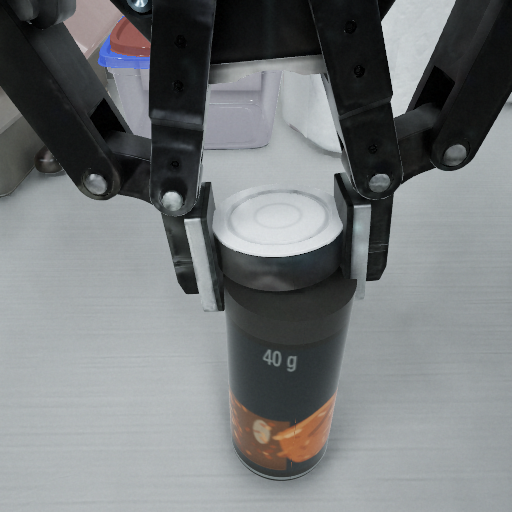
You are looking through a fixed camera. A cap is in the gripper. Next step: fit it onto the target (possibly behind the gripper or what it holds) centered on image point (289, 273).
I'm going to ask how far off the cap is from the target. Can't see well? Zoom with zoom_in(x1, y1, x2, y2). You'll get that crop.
zoom_in(170, 130, 420, 380)
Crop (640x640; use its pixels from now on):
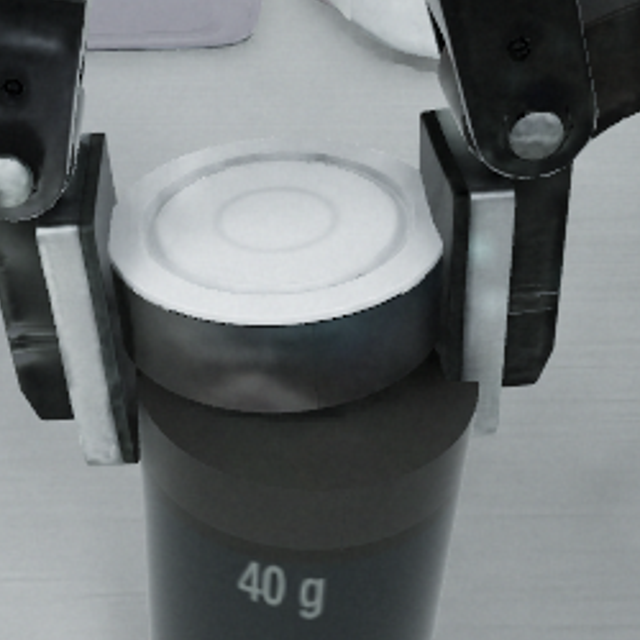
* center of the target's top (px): (306, 367)
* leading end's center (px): (280, 306)
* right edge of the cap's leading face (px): (445, 304)
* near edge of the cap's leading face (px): (272, 412)
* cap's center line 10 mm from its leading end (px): (276, 237)
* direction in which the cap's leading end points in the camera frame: [0.07, 0.81, 0.59]
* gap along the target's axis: 1.9 mm
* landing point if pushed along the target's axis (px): (279, 318)
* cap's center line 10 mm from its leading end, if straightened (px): (283, 238)
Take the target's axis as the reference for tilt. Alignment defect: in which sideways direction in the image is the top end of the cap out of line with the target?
Left
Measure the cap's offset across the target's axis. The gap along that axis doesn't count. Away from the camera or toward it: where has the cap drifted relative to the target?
Away from it
